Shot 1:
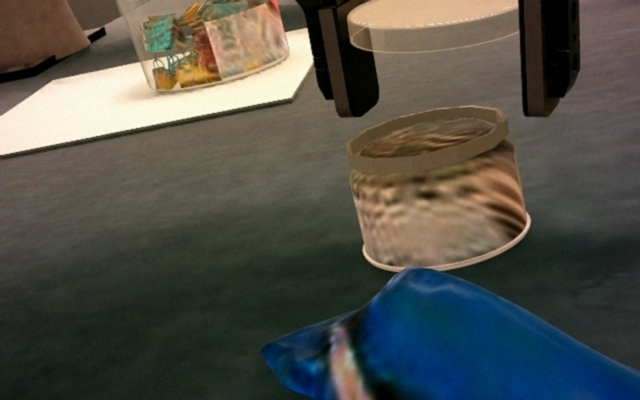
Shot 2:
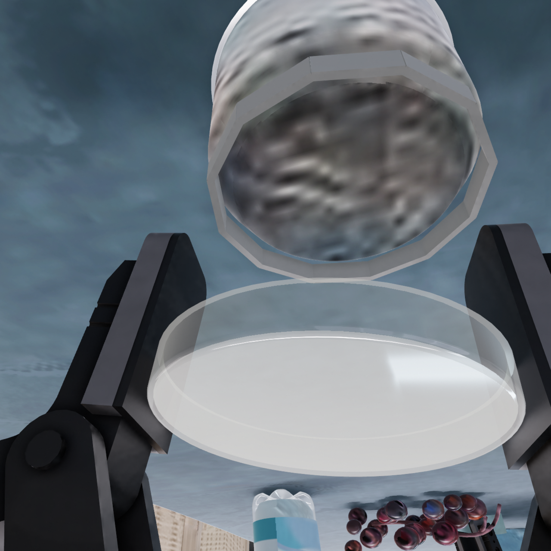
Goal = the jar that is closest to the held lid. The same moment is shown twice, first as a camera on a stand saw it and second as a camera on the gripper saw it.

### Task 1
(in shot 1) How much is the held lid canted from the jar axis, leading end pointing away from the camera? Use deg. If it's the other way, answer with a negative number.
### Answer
3
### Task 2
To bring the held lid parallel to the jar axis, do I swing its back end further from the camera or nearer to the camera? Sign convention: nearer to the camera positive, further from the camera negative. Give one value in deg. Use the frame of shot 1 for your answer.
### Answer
-3
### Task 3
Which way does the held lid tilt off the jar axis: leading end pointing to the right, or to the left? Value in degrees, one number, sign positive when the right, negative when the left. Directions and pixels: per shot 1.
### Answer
-5
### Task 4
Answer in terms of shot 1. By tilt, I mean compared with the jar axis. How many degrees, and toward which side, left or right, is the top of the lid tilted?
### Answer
5 degrees, right
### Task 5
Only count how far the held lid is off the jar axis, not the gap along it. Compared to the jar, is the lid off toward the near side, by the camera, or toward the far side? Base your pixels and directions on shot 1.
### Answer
Toward the far side, 10.6 mm.
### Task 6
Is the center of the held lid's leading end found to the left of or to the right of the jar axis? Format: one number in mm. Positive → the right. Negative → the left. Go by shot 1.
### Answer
11.7
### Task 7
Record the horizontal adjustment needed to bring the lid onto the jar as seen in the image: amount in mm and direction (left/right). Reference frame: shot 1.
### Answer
11.7 mm left
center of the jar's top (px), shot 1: [424, 131]
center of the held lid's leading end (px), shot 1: [441, 27]
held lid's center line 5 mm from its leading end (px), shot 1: [439, 12]
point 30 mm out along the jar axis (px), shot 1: [405, 39]
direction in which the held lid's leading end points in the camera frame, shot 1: [0.14, 0.92, 0.35]
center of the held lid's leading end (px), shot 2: [327, 381]
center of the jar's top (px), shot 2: [348, 199]
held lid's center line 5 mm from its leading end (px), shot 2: [327, 409]
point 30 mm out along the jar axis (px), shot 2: [371, 340]
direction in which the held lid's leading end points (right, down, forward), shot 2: [0.08, -0.79, 0.61]
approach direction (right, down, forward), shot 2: [-0.02, -0.79, 0.61]
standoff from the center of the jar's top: 29.4 mm
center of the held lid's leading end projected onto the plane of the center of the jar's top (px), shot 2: [315, 252]
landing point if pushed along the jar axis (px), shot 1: [458, 115]
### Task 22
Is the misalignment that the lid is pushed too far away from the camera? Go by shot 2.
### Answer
Yes
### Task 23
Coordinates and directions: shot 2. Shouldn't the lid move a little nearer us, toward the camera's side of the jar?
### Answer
Yes
